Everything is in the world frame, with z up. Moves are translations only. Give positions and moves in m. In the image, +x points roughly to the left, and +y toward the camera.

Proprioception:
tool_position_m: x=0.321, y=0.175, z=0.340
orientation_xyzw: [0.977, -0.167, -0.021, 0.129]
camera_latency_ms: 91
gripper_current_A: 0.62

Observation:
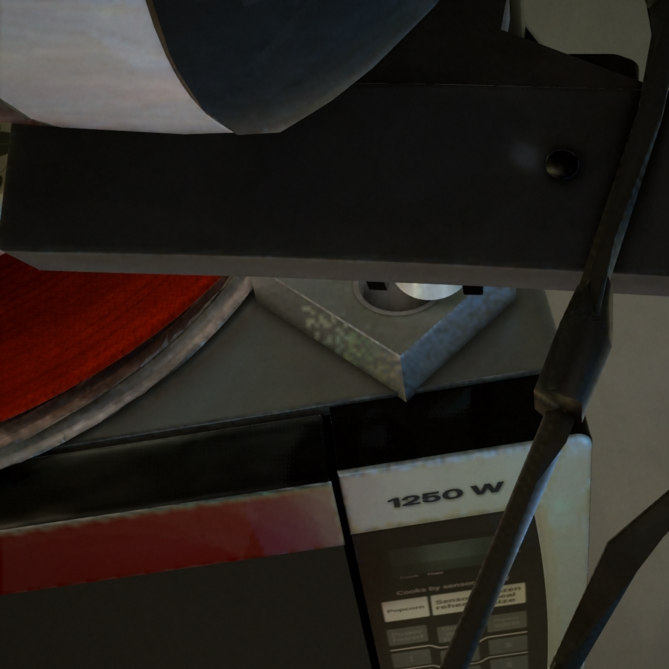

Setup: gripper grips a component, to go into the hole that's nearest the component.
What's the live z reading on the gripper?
0.340 m
